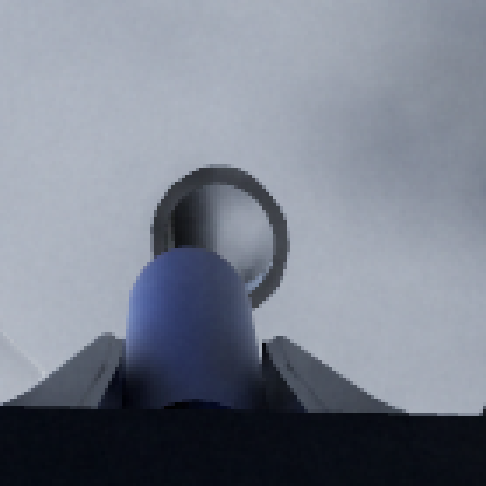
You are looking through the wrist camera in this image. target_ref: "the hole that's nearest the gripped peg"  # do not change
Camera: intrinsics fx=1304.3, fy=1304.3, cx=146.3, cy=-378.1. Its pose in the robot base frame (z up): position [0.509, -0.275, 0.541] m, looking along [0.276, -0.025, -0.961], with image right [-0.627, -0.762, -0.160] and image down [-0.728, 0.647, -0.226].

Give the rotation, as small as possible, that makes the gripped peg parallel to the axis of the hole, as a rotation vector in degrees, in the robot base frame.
[-4, 8, 0]
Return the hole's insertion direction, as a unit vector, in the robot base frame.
[0.00, 0.00, -1.00]
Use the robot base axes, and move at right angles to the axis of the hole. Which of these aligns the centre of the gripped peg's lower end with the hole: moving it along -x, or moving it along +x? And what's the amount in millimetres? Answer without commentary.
+x, 0.4 mm
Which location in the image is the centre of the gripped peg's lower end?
(189,310)
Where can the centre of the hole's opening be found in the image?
(219,242)
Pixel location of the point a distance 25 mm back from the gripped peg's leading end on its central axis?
(192,389)
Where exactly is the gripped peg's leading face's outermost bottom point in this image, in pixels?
(189,377)
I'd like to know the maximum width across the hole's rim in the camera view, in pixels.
119 px
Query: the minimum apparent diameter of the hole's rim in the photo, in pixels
106 px
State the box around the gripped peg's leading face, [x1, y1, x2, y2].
[128, 246, 250, 376]
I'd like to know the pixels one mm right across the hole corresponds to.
6.3
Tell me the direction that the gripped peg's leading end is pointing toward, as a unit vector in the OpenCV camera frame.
[0.02, 0.17, 0.99]
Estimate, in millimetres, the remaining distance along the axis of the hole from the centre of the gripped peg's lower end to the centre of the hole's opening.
Can't tell exactly when looking along the axis: about 33 to 57 mm. A look from the side would settle it.
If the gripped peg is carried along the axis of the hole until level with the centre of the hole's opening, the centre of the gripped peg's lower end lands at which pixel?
(219,246)
